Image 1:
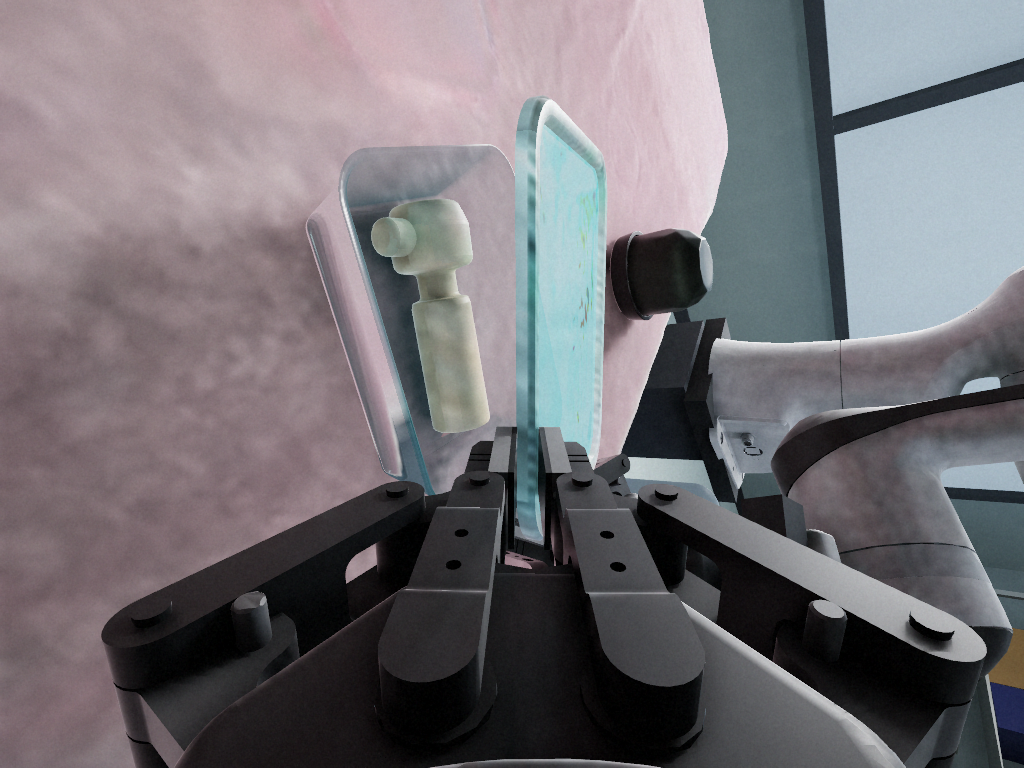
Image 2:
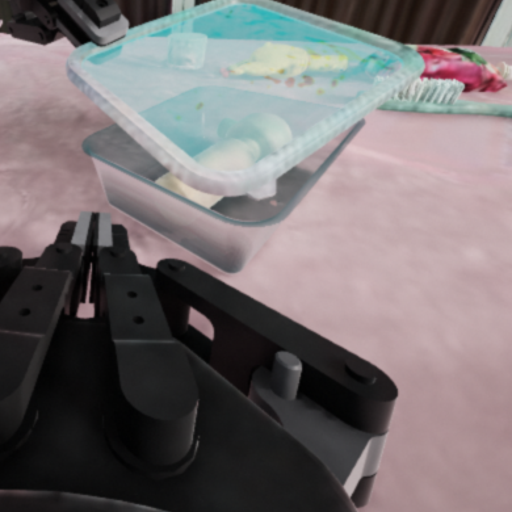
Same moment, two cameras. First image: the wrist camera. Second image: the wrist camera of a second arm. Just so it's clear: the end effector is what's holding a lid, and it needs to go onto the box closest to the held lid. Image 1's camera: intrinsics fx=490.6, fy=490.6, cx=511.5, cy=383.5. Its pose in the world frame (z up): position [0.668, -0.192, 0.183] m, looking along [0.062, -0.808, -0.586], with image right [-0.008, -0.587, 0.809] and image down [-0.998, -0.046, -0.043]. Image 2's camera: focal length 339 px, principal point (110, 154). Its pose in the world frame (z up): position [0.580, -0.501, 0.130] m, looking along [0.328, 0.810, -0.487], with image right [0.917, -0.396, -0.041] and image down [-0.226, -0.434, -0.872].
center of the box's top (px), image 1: (477, 317)
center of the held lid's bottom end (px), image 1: (564, 324)
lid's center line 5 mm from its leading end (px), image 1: (576, 325)
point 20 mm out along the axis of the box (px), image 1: (513, 312)
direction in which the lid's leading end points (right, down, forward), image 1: [-0.93, -0.05, 0.35]
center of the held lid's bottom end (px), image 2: (237, 67)
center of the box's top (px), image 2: (226, 129)
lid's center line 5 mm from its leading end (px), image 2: (240, 58)
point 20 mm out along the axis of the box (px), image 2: (230, 96)
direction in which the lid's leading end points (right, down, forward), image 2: [0.01, 0.70, 0.71]
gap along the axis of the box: 40 mm
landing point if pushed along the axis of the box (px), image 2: (227, 137)
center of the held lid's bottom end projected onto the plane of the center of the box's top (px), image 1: (490, 334)
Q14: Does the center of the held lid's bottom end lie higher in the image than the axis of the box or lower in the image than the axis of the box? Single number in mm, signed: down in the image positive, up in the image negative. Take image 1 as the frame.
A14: 8
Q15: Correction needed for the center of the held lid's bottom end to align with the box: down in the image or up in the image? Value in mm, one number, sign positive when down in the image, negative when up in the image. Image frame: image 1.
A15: -8
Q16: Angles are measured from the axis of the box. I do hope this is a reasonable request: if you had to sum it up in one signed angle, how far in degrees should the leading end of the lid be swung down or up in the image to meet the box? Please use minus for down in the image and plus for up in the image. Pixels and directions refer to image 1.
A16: -8°
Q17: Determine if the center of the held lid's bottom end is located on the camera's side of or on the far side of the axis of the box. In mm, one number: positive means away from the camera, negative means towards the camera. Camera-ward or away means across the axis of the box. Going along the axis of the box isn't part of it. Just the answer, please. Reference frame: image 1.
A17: 7
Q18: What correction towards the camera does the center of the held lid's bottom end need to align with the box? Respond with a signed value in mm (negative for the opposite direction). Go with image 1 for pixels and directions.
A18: 7
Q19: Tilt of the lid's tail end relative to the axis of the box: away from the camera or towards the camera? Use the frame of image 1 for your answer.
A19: away
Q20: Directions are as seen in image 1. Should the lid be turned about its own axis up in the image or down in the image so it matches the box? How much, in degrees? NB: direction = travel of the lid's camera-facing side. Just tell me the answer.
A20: down, 8°
